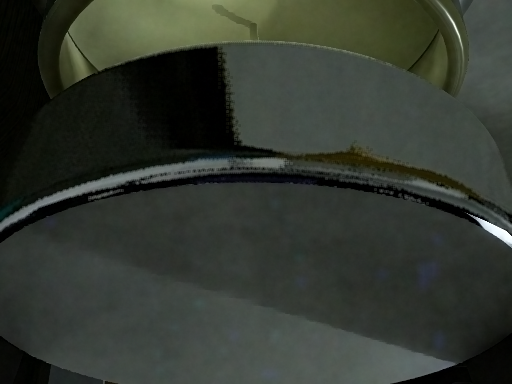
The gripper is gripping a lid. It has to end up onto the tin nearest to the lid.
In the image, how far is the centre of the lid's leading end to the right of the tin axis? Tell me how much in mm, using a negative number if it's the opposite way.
0.0

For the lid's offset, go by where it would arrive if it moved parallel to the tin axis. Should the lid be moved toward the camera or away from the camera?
toward the camera

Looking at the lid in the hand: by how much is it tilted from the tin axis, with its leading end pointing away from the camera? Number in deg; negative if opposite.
16

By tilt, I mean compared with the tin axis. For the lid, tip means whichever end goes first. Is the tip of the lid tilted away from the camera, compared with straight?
Yes

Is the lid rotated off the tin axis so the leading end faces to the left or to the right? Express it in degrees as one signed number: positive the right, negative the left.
0
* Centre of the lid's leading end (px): [254, 240]
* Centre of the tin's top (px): [253, 111]
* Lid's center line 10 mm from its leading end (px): [254, 308]
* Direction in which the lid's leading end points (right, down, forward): [0.00, -0.80, 0.61]

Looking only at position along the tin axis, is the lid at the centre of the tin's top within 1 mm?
No
